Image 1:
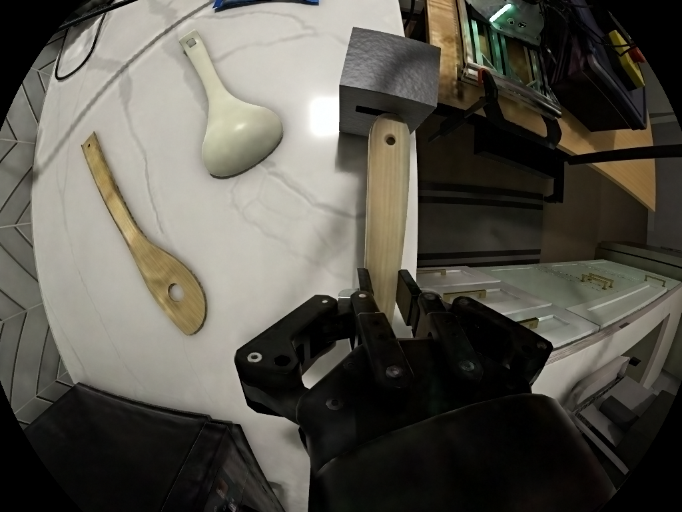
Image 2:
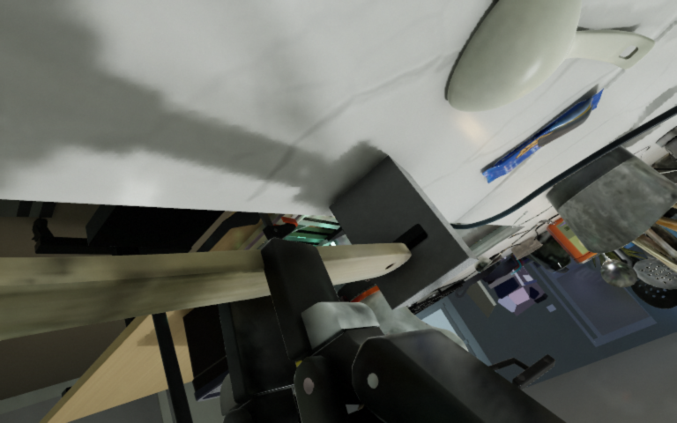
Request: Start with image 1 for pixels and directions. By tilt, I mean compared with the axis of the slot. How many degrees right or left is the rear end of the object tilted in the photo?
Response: 6° right.

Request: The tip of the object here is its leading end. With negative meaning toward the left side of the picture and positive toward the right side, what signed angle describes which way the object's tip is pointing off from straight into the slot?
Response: -6°

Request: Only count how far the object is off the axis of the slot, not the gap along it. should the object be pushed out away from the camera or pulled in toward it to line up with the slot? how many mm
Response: pushed out away from the camera, 6.1 mm

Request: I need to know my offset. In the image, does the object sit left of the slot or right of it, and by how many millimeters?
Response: Right of it, 9.4 mm

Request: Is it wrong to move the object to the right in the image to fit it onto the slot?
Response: Yes
